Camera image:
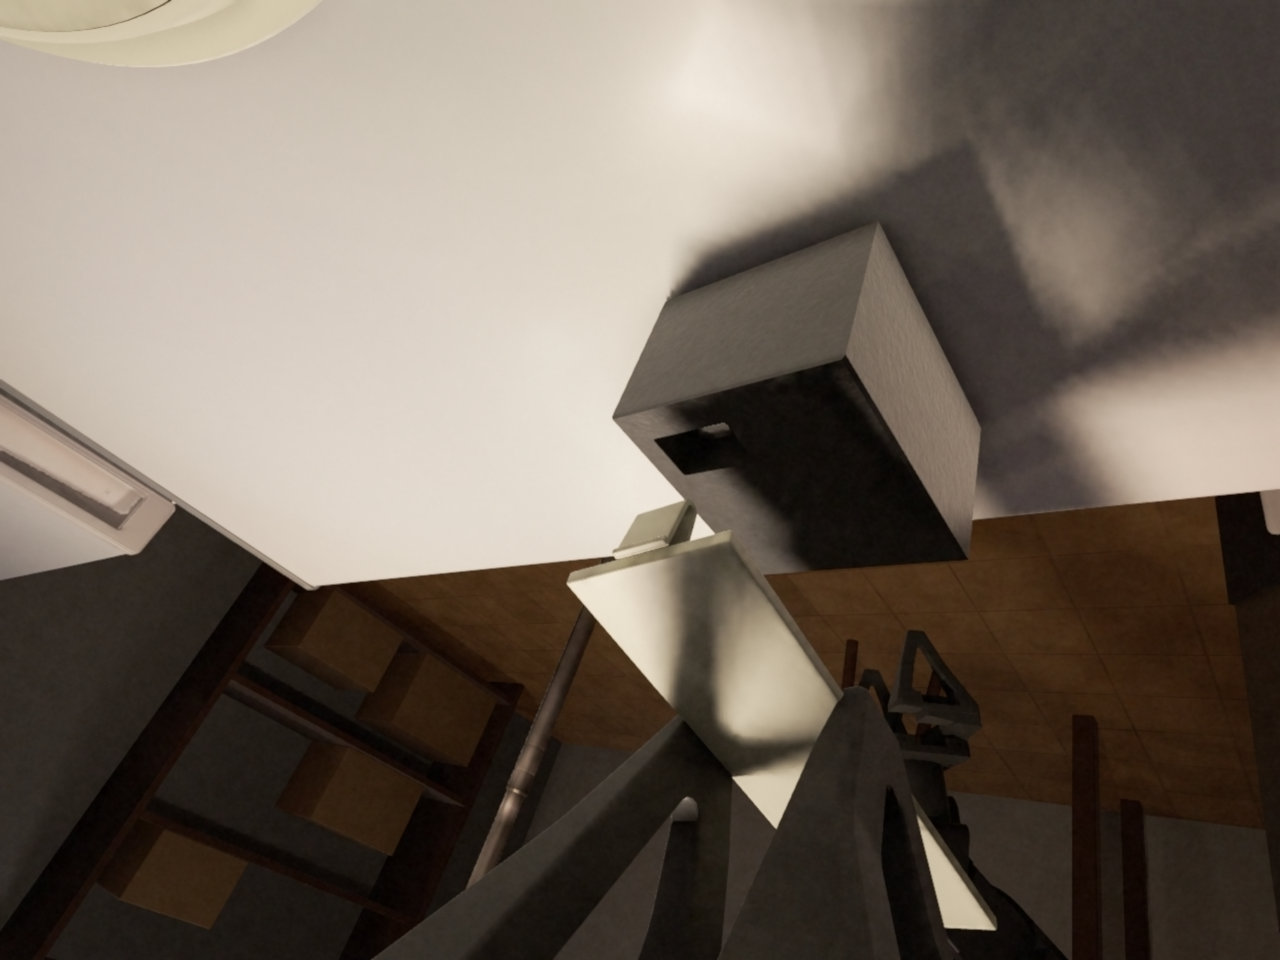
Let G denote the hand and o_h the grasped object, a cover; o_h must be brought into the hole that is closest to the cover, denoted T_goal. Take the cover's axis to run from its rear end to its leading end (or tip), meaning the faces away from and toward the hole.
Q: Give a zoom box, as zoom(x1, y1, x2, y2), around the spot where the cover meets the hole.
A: zoom(570, 350, 850, 630)
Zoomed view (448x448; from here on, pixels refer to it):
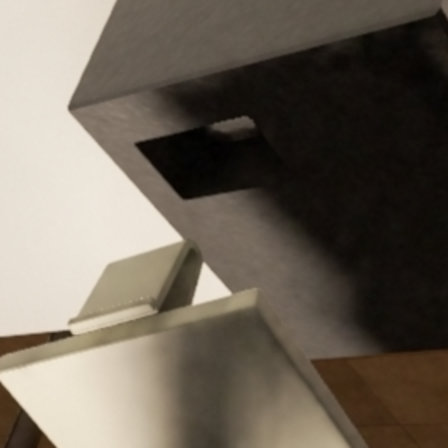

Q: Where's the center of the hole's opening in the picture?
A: [213, 161]

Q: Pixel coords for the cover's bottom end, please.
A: [157, 256]

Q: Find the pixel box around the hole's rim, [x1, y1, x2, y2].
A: [131, 116, 298, 201]

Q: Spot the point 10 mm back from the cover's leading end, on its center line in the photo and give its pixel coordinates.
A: [130, 328]

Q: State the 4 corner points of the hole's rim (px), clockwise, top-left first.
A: [131, 142], [248, 116], [298, 180], [182, 201]

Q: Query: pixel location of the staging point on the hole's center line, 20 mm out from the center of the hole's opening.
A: [156, 320]

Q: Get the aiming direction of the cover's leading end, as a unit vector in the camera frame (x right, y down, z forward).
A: [0.27, -0.63, 0.73]

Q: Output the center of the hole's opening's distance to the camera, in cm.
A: 12.4 cm

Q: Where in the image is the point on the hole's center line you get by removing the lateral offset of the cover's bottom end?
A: [176, 265]

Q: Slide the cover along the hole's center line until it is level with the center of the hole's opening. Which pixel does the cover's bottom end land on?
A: [196, 152]

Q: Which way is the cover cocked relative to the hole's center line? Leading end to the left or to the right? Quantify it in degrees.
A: Left, 0.2°

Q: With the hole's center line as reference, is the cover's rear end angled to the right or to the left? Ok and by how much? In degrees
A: Right, 0.2°

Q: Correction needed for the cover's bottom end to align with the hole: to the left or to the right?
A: Right

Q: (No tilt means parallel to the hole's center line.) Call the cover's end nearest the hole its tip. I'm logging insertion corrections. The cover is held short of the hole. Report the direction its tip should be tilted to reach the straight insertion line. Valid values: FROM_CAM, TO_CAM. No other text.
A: TO_CAM

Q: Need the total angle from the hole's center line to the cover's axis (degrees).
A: 13.7°

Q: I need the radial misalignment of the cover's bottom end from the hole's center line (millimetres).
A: 2.1 mm
